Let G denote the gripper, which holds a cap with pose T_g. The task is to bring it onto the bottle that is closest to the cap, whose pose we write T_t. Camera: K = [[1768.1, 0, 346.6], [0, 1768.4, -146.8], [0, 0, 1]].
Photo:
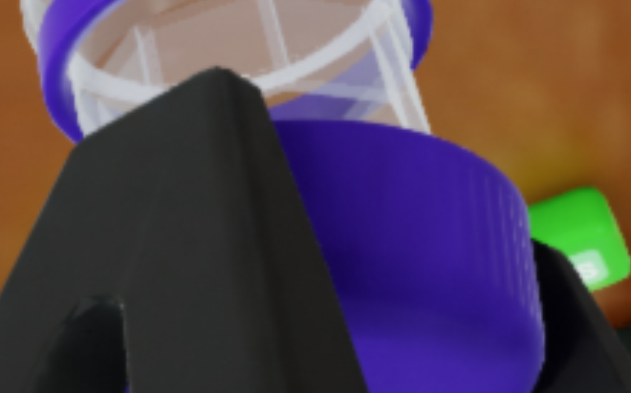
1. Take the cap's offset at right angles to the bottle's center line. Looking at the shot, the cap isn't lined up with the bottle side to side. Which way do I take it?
Left

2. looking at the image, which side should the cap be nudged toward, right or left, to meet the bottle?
left

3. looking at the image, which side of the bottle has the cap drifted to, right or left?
right

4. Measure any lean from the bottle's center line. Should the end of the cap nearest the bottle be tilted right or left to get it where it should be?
left

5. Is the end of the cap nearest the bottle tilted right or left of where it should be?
right
